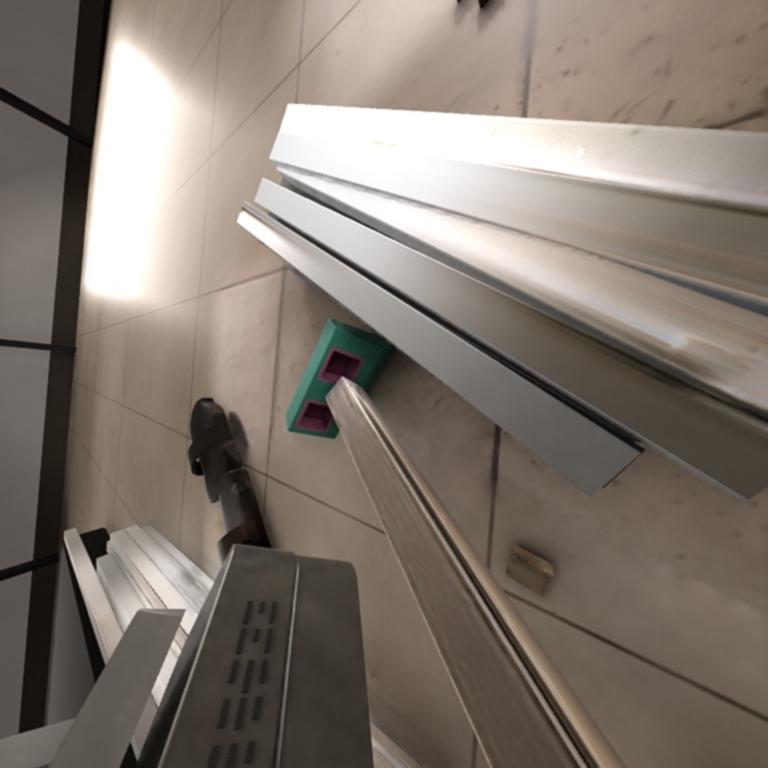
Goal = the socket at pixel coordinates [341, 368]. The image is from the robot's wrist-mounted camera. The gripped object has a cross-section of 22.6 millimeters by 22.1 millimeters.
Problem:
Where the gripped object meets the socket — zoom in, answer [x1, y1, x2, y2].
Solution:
[280, 320, 420, 460]
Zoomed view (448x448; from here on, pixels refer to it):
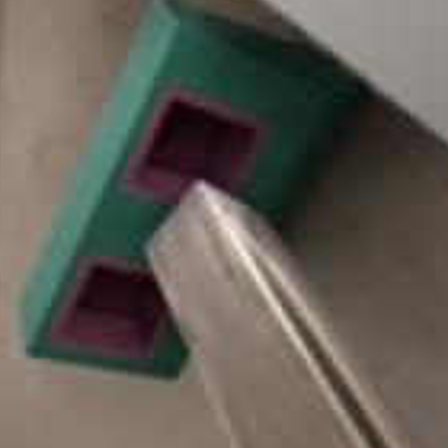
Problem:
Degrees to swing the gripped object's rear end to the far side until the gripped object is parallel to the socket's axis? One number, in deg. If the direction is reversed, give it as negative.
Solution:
-3
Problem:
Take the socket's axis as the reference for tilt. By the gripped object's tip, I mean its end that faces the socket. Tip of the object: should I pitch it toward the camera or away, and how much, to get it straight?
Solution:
Away, 3°
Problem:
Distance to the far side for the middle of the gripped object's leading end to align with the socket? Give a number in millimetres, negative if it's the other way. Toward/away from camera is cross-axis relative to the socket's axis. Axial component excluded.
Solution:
-16.3
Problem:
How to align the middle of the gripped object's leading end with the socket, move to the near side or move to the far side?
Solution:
near side
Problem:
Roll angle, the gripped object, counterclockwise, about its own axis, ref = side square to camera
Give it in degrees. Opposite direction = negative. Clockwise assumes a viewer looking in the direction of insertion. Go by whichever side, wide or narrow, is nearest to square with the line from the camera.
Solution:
26
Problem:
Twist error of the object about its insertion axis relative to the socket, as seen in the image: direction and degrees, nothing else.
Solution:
clockwise 13°
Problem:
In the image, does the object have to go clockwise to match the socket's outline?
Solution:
No.
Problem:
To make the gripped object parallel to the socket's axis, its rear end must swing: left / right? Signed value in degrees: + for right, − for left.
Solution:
-2
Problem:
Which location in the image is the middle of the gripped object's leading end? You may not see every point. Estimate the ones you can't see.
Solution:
(206, 233)
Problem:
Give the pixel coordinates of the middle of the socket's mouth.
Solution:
(196, 156)
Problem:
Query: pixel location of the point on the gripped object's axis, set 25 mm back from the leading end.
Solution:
(240, 292)
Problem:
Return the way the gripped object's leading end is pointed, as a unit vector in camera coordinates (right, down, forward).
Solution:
[-0.42, -0.50, 0.76]
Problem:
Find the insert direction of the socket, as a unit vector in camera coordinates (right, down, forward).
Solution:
[-0.38, -0.48, 0.79]
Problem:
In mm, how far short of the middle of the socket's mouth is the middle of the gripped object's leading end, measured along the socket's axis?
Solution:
7.7 mm
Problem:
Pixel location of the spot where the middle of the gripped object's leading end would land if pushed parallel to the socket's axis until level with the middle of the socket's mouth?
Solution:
(198, 218)
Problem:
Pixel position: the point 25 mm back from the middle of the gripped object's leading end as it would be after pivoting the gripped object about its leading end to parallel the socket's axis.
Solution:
(234, 290)
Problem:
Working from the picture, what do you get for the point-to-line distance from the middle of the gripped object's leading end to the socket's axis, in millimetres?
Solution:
17.6
